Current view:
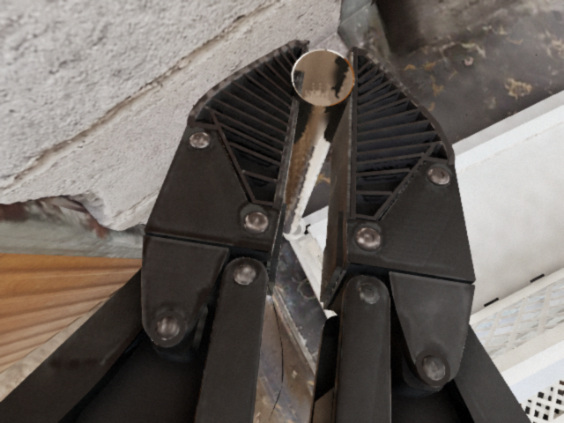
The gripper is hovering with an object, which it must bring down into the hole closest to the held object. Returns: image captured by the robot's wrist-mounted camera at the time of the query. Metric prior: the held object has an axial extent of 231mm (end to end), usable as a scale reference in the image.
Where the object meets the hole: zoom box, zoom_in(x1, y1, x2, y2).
zoom_in(240, 180, 340, 280)
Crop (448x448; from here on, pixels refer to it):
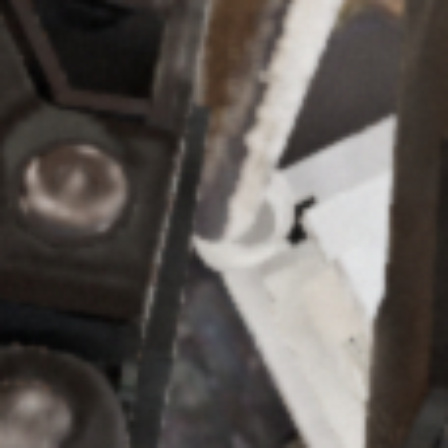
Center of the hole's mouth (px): [246, 208]
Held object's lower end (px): [218, 202]
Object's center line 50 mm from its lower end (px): [229, 155]
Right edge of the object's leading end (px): [258, 203]
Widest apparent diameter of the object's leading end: 81 px
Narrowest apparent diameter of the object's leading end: 79 px
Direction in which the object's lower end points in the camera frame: [-0.02, 0.19, 0.98]
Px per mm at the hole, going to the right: 4.8
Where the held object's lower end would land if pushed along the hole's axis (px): [213, 217]
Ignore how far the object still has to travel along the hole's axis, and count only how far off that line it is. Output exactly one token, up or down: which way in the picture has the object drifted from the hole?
down
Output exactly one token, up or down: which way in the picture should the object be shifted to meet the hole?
up
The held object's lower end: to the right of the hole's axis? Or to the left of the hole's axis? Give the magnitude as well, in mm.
Left, 6.8 mm
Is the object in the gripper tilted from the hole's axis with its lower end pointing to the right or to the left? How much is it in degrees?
0°
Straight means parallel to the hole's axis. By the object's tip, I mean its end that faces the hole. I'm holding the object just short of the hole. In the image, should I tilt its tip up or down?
Up
